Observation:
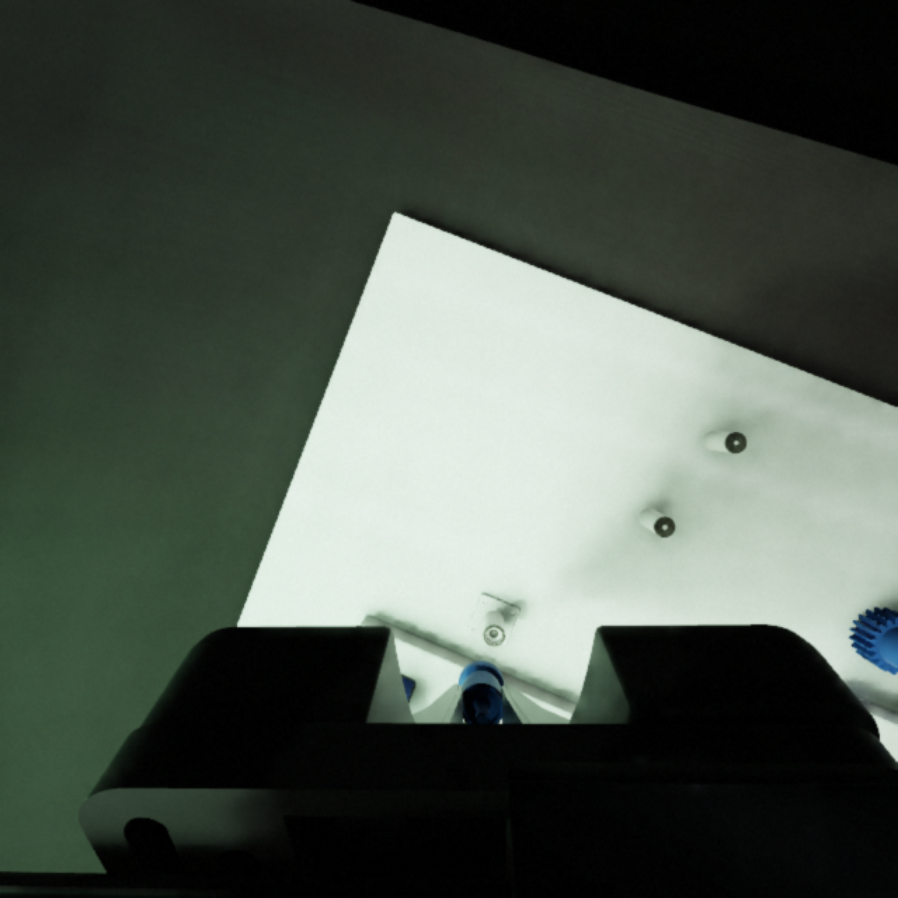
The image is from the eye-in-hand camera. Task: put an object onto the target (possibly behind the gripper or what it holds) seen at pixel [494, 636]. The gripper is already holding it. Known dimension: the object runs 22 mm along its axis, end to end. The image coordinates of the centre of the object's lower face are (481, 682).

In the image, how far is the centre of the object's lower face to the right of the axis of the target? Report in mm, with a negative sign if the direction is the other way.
-4.7

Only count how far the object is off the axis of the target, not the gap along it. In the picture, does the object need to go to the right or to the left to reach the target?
It needs to go to the right.
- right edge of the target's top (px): (505, 636)
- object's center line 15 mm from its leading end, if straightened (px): (481, 709)
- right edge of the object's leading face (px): (504, 682)
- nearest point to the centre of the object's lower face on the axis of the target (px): (496, 681)

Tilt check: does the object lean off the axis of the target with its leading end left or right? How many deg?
left, 1°
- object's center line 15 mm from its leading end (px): (482, 706)
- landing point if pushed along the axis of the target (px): (481, 637)
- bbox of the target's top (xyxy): [483, 625, 505, 646]

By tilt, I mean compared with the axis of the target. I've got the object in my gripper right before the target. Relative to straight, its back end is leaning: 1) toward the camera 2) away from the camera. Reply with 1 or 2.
1

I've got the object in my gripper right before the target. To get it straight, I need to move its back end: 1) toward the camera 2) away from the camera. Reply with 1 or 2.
2
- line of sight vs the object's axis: 25°
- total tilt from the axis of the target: 4°
